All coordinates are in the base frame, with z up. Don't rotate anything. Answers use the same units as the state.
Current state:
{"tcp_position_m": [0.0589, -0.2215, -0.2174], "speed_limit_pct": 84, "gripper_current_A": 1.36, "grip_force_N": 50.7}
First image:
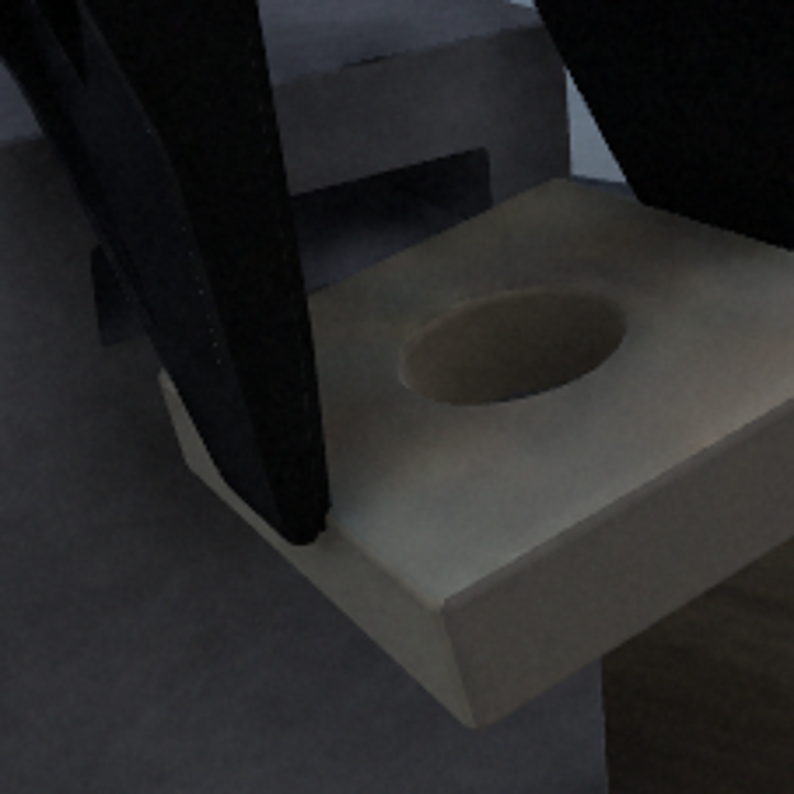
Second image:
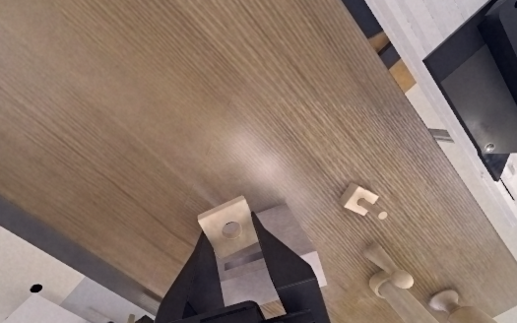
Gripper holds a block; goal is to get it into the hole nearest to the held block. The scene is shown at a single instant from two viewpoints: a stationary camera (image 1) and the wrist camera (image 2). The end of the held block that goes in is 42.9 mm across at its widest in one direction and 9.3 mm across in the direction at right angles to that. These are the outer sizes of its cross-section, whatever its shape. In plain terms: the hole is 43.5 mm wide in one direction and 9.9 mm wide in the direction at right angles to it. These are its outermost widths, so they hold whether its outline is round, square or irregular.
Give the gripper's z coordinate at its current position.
-0.2174 m
